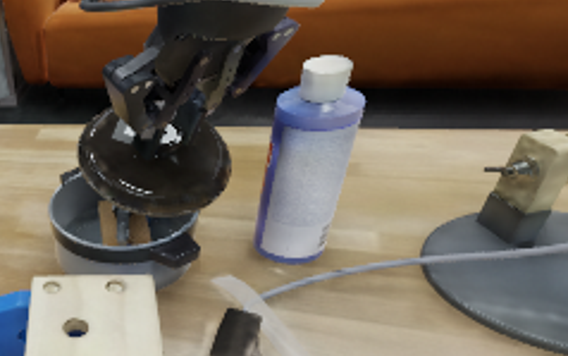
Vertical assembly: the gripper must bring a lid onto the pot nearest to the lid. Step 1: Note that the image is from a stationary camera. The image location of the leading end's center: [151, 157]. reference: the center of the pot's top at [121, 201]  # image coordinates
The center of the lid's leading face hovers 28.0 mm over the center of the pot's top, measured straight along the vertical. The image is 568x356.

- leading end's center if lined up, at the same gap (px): [120, 175]
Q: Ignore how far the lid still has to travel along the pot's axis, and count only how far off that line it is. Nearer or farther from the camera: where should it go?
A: nearer
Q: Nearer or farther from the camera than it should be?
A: farther
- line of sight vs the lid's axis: 42 degrees
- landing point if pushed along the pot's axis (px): [150, 184]
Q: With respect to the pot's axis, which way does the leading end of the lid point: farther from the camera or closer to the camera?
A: farther
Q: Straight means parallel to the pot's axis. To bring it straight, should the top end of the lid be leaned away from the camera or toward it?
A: Lean it 19 degrees away from the camera.
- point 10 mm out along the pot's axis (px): [120, 192]
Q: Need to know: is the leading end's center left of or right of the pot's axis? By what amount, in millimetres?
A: 24 mm right
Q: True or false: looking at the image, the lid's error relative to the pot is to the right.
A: True
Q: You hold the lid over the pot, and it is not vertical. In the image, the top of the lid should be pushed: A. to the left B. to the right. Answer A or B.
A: A
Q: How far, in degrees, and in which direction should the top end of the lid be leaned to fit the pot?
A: 14° to the left
